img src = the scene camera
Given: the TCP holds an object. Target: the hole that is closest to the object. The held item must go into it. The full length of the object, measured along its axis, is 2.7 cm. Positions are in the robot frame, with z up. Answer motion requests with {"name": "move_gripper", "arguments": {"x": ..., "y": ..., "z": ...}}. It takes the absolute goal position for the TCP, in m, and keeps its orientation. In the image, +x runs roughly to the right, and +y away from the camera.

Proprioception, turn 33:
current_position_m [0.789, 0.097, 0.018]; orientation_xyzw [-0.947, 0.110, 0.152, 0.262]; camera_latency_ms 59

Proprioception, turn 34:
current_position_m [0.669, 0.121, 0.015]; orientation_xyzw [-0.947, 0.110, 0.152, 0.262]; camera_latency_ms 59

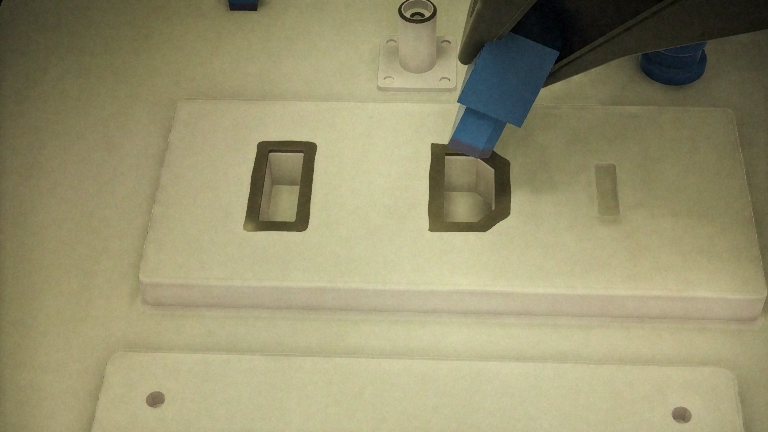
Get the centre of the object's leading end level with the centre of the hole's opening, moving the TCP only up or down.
{"name": "move_gripper", "arguments": {"x": 0.669, "y": 0.121, "z": 0.000}}
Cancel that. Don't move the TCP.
{"name": "move_gripper", "arguments": {"x": 0.669, "y": 0.121, "z": 0.015}}
